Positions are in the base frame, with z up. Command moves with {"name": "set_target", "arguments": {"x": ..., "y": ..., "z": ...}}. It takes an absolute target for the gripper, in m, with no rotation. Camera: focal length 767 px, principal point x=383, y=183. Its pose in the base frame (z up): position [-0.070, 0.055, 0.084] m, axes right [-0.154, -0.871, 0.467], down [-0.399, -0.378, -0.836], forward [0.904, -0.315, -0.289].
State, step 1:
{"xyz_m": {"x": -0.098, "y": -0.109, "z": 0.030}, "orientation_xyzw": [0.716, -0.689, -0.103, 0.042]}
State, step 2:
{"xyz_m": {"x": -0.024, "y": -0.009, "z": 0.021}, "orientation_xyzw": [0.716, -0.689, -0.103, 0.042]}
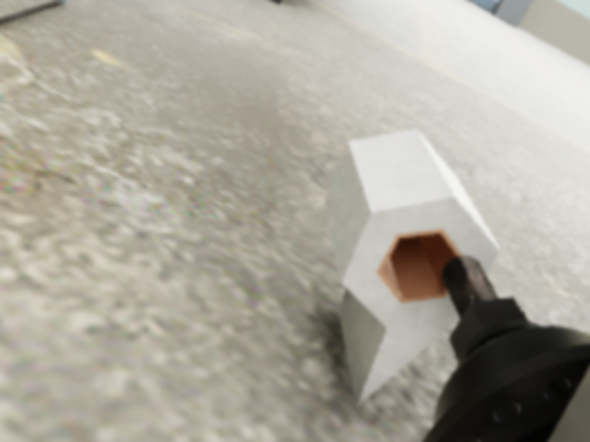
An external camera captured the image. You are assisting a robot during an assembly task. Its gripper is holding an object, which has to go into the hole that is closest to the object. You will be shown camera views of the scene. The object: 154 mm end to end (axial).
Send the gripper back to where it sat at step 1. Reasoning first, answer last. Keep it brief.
Now at {"x": -0.024, "y": -0.009, "z": 0.021}
Move by {"x": -0.074, "y": -0.100, "z": 0.009}
x: -0.024 - 0.074 = -0.098
y: -0.009 - 0.100 = -0.109
z: 0.021 + 0.009 = 0.030
=> {"name": "set_target", "arguments": {"x": -0.098, "y": -0.109, "z": 0.030}}
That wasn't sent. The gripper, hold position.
{"name": "set_target", "arguments": {"x": -0.024, "y": -0.009, "z": 0.021}}
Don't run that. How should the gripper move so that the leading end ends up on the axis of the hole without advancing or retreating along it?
{"name": "set_target", "arguments": {"x": -0.024, "y": -0.002, "z": 0.018}}
